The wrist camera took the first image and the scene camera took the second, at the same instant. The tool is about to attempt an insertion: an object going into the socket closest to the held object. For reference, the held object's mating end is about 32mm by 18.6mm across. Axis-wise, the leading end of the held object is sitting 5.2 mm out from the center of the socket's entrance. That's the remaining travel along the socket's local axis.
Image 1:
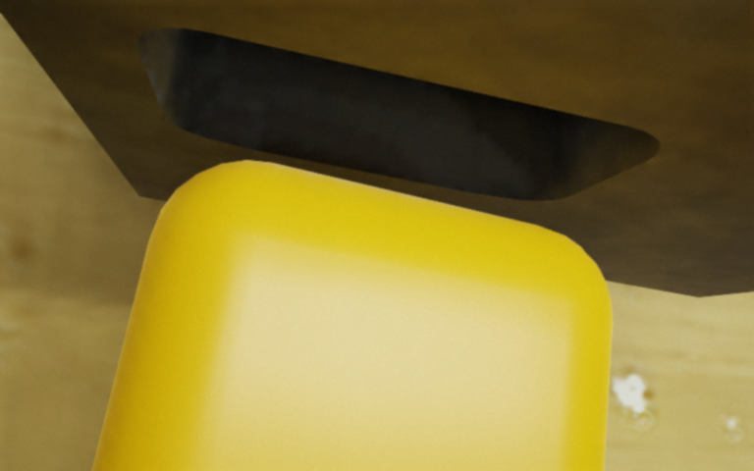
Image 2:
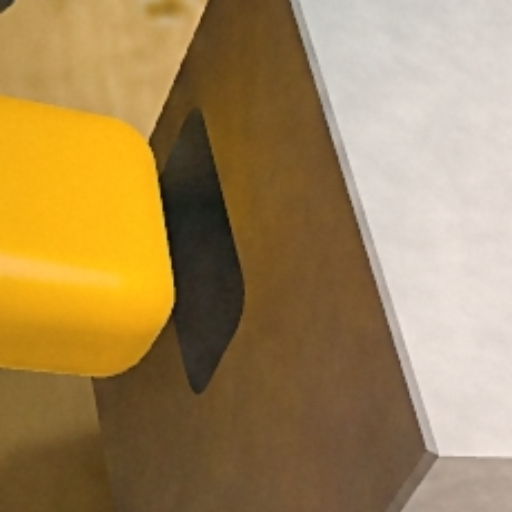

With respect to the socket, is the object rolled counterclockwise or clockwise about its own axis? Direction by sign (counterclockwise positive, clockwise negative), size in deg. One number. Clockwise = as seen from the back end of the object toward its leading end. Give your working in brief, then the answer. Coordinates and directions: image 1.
Across its leading end, its midline runs from (206,167) to (553,246)
Matched to the socket, that would run from (206,171) to (559,243)
So it's rolled about 4° clockwise
Answer: -4
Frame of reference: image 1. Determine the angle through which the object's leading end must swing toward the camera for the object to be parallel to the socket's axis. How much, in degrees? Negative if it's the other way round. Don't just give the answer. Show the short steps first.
If it were straight, the object would be seen about 76° from end-on
It's seen about 73° from end-on
Its back end leans 76 - 73 = 3° toward the camera, so its leading end points away from the camera
Answer: 3
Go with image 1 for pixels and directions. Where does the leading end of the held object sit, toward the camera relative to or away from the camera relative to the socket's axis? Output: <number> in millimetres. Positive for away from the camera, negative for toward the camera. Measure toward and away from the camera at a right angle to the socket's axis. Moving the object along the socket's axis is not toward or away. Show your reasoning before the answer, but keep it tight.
Image 1: leading end at (391,209), socket at (391,136)
Image 2: leading end at (151,252), socket at (195,249)
Let g be the gap along the axis, d the offset away from image 1's camera, and s the offset to the right in image 1
s ≈ 0.7 mm
In image 1 it looks 5.0 mm out along the axis: 0.94 g + 0.34 d = 5.0
In image 2 it looks 0.8 mm across the axis (down is positive): 0.8 d + 0.6 s = 0.8
Solving: g = 5.1 mm, d = 0.5 mm
Answer: 0.5
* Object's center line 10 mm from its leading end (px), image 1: (369,351)
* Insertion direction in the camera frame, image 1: [0.14, -0.97, 0.19]
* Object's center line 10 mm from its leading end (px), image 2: (65,239)
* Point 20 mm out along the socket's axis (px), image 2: (19,232)
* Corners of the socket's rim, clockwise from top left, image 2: (197,91), (250,304), (193,412), (148,203)
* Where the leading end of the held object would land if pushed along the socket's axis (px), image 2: (195,256)
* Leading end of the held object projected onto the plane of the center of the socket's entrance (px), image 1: (401,139)
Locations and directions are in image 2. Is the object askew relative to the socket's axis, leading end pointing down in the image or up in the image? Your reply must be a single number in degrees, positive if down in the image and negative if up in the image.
3
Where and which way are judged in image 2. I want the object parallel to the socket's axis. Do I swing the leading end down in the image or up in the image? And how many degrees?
3 degrees up
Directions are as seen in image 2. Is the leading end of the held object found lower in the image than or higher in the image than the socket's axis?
Lower
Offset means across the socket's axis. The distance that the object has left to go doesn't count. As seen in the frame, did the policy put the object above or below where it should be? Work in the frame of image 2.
Below
